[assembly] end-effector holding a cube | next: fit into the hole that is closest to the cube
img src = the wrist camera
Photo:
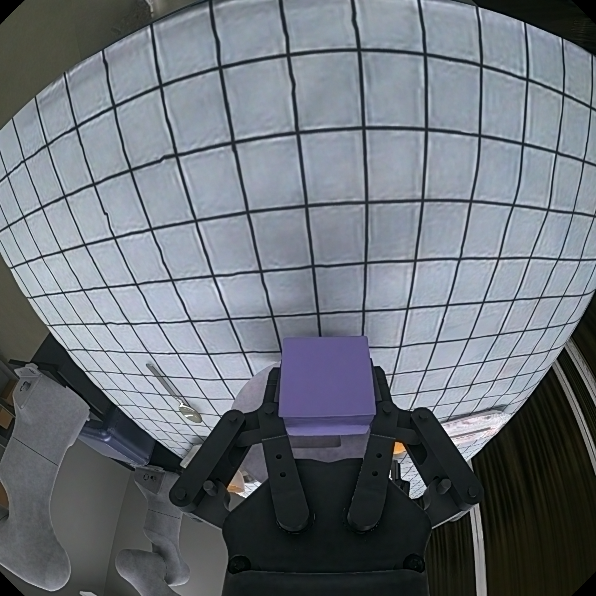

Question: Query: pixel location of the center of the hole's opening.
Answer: x=303, y=416
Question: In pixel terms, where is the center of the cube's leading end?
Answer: x=327, y=402
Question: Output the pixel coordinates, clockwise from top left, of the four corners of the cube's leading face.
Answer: x=291, y=372, x=361, y=370, x=366, y=434, x=288, y=435
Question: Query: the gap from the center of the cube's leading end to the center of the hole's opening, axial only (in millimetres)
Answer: 15.7 mm
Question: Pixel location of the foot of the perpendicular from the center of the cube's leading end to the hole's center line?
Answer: x=300, y=406
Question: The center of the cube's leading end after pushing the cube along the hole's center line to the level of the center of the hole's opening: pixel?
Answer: x=328, y=412
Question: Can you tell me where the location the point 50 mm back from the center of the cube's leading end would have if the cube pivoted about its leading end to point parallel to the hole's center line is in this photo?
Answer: x=322, y=358
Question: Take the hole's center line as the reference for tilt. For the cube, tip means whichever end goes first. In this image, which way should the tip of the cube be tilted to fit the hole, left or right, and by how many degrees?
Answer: Right, 1.7 degrees
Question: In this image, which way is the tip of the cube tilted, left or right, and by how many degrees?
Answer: Left, 1.7 degrees
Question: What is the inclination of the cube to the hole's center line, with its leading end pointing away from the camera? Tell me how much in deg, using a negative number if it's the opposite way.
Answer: 10.5
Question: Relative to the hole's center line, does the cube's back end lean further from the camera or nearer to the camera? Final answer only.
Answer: nearer
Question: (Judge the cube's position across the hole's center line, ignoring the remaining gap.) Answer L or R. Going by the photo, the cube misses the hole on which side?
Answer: R
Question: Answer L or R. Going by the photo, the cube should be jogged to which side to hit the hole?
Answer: L
